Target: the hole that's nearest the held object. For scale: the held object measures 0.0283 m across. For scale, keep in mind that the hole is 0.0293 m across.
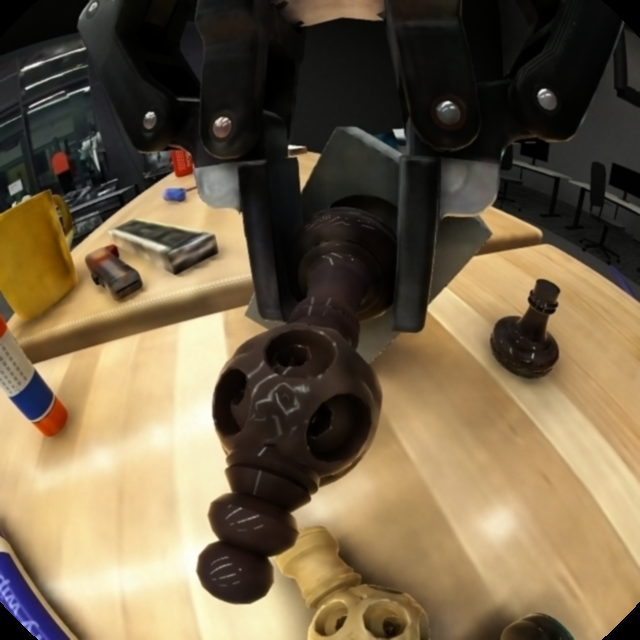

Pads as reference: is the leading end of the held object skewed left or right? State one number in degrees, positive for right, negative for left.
-1

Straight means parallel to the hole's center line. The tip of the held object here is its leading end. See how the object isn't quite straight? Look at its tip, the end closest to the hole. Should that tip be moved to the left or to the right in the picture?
Right

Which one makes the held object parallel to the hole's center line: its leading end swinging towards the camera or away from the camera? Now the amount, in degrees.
towards, 2°

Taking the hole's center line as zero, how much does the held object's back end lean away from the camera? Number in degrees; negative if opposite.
-2
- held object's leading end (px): [346, 260]
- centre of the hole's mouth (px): [364, 244]
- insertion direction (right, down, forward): [0.26, -0.60, 0.76]
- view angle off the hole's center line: 24°
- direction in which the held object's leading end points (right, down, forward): [0.21, -0.59, 0.78]
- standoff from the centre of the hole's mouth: 13.2 mm
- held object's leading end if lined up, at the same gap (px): [357, 264]
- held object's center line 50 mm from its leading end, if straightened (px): [266, 445]
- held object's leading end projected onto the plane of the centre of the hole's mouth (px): [354, 241]
